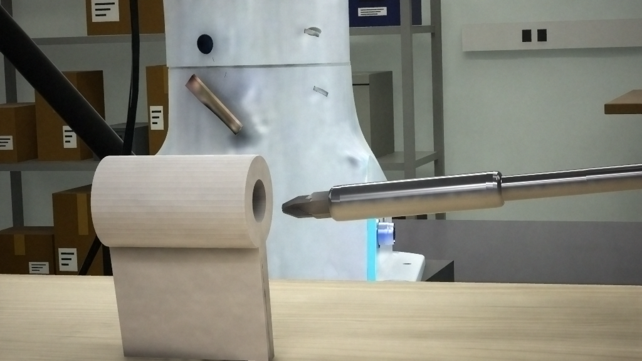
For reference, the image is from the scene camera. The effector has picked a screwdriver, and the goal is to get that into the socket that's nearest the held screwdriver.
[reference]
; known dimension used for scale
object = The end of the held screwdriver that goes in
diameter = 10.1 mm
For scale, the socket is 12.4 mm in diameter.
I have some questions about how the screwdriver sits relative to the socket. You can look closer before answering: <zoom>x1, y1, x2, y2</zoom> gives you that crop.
<zoom>230, 130, 400, 300</zoom>
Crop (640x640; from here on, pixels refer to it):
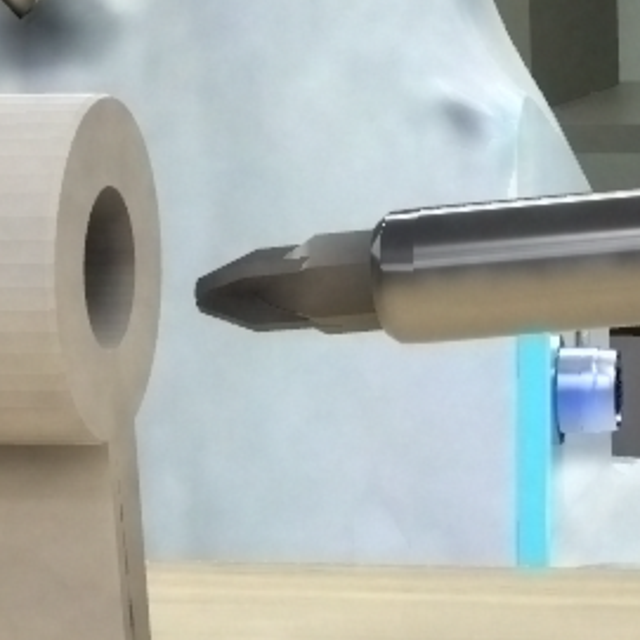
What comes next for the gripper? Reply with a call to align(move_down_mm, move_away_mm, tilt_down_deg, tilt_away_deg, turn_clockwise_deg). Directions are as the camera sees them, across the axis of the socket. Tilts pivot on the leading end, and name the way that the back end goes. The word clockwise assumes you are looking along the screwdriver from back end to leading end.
align(-2.0, 0.0, 5, -1, 0)
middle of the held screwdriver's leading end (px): (199, 295)
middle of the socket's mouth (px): (109, 268)
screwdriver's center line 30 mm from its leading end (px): (592, 261)
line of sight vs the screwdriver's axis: 74°
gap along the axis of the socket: 7.0 mm
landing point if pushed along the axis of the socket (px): (109, 295)
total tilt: 5°
